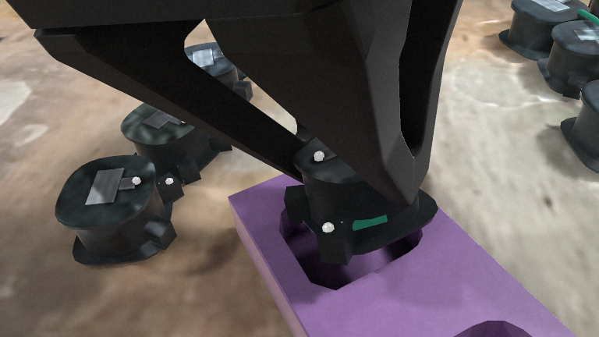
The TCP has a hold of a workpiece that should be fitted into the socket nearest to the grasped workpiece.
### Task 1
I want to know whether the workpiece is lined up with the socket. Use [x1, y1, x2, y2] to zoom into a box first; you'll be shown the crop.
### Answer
[220, 77, 480, 337]
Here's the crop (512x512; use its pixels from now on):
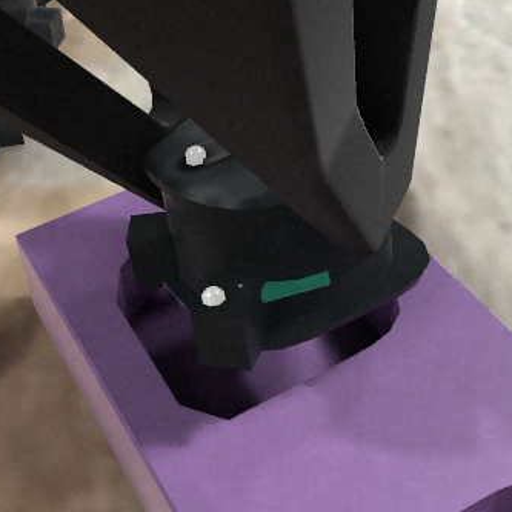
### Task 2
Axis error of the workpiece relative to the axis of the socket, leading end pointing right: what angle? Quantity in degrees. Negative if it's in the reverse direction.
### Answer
7
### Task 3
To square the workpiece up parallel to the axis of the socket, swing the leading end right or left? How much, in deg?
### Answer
Left, 7°
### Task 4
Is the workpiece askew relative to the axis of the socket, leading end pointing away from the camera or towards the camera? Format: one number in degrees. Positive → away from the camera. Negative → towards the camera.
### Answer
-13
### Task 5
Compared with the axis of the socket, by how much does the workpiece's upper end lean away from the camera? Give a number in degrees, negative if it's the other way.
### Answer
13
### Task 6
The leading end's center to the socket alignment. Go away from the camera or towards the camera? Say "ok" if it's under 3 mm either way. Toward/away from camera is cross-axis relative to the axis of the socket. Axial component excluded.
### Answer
ok
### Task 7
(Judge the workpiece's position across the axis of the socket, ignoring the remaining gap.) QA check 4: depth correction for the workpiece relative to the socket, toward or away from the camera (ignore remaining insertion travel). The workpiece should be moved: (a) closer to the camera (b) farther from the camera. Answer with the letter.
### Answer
b
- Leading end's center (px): [272, 264]
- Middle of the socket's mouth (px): [249, 287]
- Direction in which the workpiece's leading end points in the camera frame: [0.18, 0.86, 0.47]
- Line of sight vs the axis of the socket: 40°
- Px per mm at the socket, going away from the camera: 5.0
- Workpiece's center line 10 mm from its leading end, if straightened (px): [272, 215]
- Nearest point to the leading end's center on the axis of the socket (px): [248, 252]
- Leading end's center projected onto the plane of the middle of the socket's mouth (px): [272, 298]
